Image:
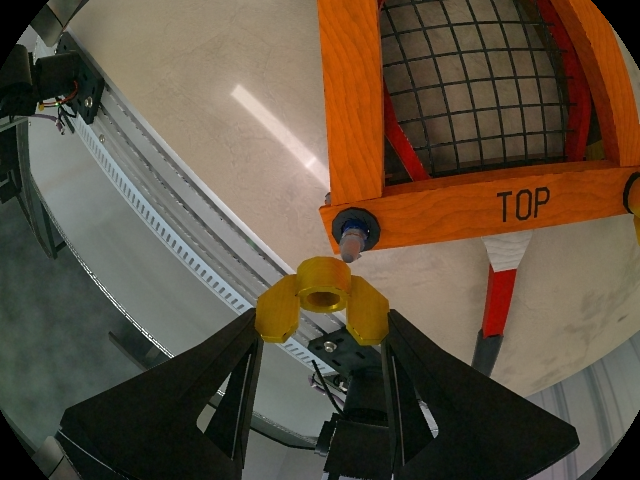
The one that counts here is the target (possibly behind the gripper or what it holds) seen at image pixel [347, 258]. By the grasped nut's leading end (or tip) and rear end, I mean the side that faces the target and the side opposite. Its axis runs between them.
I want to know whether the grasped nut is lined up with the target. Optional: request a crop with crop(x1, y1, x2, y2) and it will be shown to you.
crop(240, 200, 380, 340)
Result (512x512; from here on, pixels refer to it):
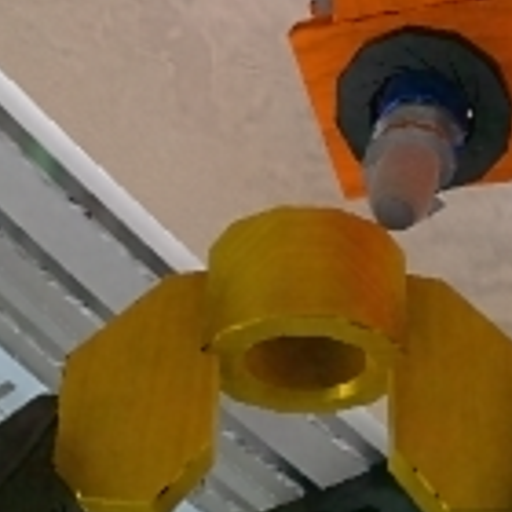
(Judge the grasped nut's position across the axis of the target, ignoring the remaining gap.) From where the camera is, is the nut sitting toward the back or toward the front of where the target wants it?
back
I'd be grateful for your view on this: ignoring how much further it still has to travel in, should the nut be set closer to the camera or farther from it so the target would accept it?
closer
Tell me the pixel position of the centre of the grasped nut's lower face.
(306, 262)
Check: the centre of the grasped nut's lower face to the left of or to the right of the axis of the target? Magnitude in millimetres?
8 mm left
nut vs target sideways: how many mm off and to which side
8 mm, left
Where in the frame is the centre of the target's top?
(394, 215)
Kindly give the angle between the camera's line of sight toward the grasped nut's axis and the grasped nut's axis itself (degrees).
55
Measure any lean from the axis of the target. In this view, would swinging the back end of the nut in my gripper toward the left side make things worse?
No
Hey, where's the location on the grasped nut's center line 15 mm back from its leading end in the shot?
(303, 379)
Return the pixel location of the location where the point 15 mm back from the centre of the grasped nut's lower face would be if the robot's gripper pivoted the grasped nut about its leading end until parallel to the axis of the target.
(269, 352)
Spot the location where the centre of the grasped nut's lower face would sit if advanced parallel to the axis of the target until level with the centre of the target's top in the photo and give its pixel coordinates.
(328, 210)
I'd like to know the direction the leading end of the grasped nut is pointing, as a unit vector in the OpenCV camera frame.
[0.03, -0.74, 0.67]
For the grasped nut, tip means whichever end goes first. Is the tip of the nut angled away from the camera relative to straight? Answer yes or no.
no
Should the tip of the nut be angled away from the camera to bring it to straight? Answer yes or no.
yes
